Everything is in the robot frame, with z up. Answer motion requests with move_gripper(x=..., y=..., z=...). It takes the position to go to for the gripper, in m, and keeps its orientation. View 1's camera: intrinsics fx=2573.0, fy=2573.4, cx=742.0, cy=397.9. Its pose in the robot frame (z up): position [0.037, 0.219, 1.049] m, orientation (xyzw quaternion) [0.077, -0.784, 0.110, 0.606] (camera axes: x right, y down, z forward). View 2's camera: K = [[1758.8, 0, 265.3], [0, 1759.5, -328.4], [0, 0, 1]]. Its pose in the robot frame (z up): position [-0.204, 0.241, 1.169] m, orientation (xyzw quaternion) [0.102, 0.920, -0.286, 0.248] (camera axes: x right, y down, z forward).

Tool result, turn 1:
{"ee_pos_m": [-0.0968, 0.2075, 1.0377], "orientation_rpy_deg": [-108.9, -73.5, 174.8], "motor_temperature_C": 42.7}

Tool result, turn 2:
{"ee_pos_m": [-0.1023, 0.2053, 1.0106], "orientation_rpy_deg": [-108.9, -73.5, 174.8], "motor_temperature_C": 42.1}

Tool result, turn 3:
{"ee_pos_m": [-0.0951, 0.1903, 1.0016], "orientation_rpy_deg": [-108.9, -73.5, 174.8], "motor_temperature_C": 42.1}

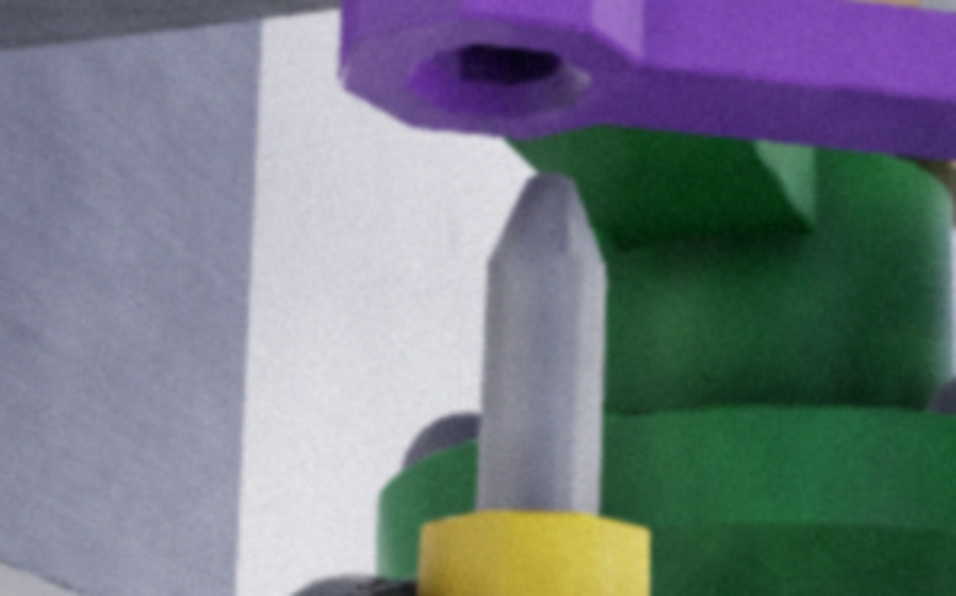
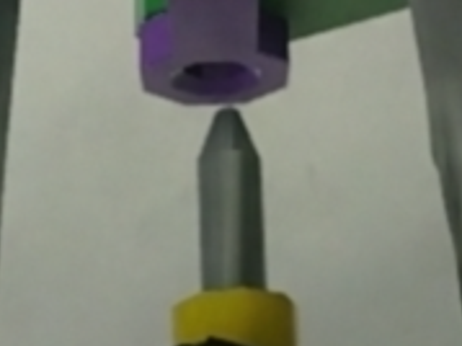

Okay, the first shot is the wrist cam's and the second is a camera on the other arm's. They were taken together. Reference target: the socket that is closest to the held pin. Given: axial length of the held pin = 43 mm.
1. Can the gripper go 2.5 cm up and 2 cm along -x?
move_gripper(x=-0.1151, y=0.1903, z=1.0266)
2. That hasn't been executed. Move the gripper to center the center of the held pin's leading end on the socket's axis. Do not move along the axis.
move_gripper(x=-0.0921, y=0.1903, z=0.9992)
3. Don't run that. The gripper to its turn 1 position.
move_gripper(x=-0.0968, y=0.2075, z=1.0377)
